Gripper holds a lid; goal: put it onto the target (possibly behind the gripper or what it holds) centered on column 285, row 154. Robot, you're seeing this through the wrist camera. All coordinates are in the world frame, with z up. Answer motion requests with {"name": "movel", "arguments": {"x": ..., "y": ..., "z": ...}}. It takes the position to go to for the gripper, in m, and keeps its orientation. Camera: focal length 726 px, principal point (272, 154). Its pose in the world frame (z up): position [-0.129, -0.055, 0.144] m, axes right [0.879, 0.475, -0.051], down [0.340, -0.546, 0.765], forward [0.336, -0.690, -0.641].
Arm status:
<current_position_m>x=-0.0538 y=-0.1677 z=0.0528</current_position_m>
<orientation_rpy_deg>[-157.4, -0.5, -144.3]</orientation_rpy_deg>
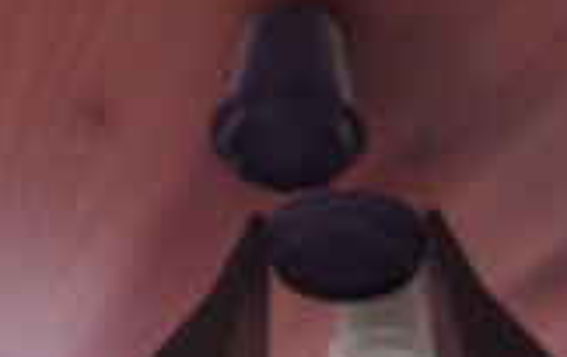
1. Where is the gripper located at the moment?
x=-0.0538 y=-0.1677 z=0.0528
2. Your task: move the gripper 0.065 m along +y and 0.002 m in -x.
{"name": "movel", "arguments": {"x": -0.0558, "y": -0.1027, "z": 0.0528}}
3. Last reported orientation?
[-157.4, -0.5, -144.3]
